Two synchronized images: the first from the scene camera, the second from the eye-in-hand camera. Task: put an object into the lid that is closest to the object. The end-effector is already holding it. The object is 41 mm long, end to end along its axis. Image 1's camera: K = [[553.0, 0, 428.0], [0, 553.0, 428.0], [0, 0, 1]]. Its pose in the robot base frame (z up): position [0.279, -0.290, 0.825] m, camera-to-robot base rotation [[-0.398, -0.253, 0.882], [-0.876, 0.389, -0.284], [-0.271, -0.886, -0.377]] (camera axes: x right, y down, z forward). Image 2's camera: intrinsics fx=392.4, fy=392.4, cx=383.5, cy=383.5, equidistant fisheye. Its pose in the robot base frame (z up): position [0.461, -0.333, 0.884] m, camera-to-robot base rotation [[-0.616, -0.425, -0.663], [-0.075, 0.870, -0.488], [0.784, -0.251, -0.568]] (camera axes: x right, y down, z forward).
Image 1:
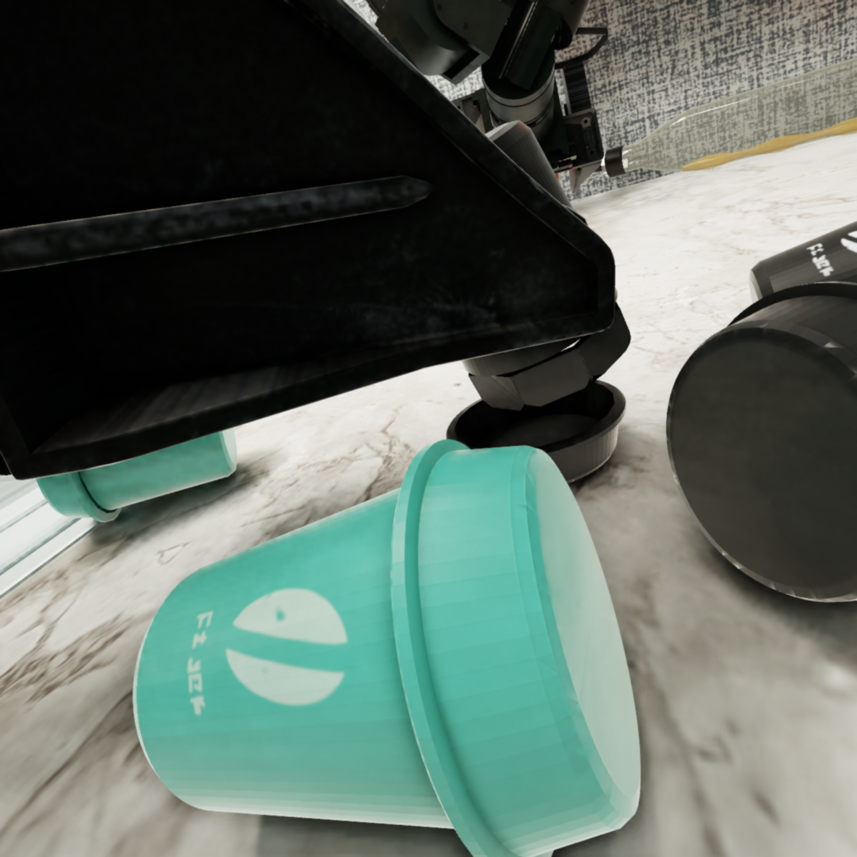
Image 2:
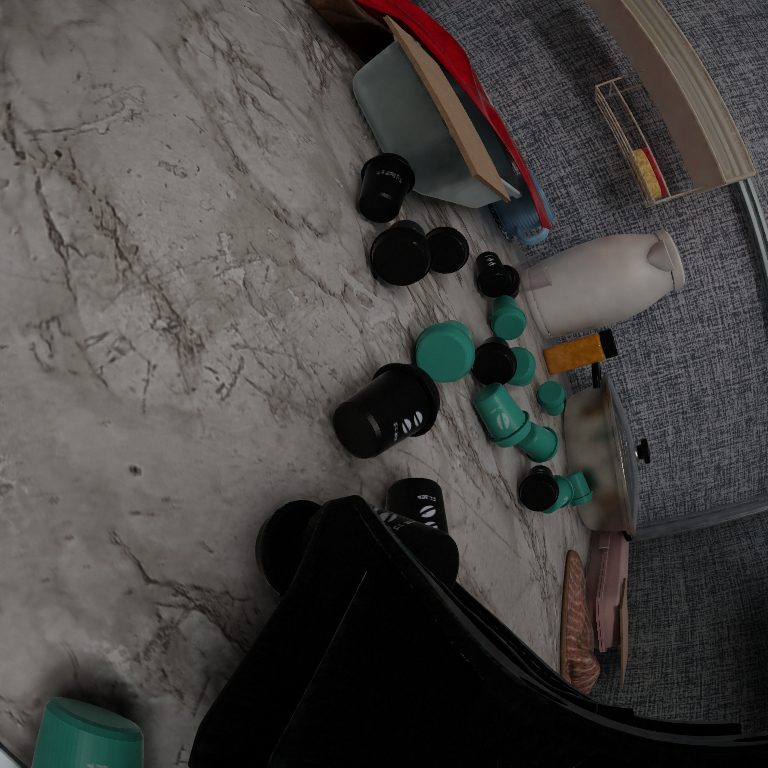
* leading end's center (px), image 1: (554, 362)
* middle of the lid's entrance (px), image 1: (531, 411)
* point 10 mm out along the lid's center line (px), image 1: (521, 366)
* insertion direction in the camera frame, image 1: [0.27, 0.89, 0.38]
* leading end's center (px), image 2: (337, 541)
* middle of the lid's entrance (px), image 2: (307, 552)
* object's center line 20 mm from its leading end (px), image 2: (379, 557)
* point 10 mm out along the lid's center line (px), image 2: (327, 553)
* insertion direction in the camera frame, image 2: [-0.78, 0.25, 0.57]
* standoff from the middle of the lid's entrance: 9.7 mm
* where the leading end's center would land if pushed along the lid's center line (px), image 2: (317, 540)
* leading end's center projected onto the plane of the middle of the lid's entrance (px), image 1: (563, 407)
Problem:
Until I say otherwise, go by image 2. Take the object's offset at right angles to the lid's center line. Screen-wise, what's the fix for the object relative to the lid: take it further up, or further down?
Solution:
Take it further down on the screen.
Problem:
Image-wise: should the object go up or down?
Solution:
Down
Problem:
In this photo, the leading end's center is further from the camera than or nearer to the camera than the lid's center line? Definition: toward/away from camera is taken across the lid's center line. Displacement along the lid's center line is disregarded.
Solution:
further
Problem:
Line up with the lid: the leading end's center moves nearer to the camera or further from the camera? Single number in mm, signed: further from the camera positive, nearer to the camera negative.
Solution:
-4.8
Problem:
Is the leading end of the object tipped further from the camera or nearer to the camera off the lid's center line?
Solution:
further
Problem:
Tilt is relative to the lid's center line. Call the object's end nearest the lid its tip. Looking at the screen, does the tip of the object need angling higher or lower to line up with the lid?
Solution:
Lower
